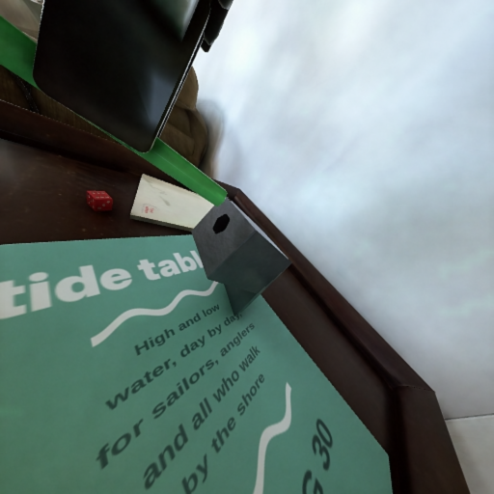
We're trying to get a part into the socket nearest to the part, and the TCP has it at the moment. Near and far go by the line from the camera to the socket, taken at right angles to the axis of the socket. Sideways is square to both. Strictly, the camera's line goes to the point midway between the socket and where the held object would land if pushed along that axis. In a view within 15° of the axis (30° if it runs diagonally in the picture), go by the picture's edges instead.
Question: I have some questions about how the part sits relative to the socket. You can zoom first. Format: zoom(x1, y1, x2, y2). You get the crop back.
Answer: zoom(130, 120, 300, 290)
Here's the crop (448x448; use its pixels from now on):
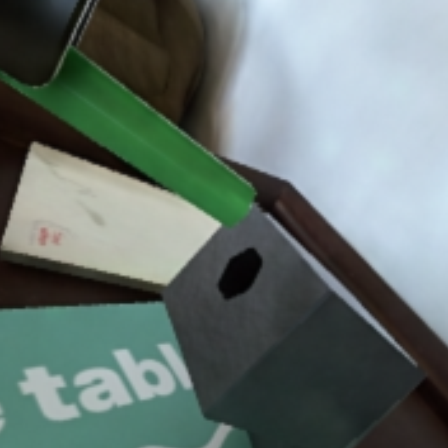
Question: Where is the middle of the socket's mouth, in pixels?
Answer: [239, 273]
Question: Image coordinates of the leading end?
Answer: [240, 206]
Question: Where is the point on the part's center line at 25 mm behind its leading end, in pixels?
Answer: [93, 101]
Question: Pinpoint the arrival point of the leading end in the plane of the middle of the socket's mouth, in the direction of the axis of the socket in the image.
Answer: [280, 242]
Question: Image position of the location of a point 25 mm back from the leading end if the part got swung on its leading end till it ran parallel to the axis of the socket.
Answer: [106, 85]
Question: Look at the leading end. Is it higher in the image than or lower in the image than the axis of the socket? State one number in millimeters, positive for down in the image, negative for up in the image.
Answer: -9.9
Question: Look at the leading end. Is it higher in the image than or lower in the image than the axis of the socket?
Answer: Higher
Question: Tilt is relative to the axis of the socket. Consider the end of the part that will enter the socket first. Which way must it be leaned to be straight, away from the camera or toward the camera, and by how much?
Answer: Away from the camera, 7°
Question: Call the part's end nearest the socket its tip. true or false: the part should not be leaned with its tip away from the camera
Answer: false
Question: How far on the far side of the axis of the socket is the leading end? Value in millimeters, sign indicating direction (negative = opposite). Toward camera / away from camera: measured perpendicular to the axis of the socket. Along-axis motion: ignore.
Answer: -4.6
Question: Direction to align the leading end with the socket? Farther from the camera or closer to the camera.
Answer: Farther
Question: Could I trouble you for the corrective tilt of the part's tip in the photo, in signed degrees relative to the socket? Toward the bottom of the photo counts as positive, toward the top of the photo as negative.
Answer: +6°
